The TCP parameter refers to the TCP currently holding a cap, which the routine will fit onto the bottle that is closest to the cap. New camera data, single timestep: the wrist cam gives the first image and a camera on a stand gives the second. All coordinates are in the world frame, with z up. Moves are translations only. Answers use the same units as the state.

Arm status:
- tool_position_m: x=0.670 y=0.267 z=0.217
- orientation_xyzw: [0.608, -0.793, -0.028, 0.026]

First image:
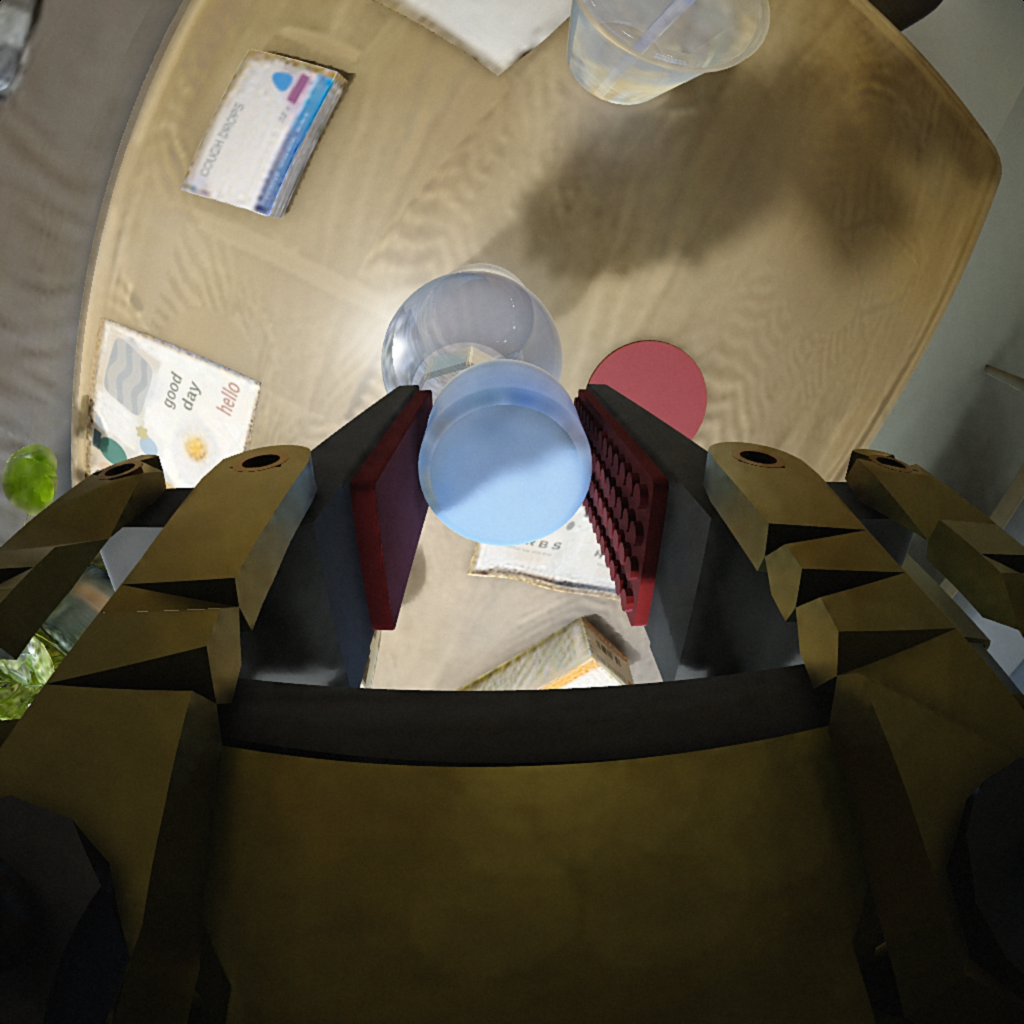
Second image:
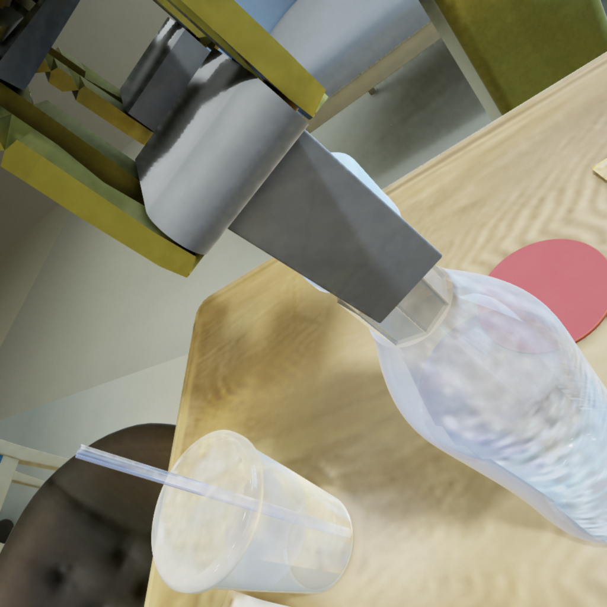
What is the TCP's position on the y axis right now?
0.267 m
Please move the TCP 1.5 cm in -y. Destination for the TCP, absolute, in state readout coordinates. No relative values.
x=0.670 y=0.252 z=0.217
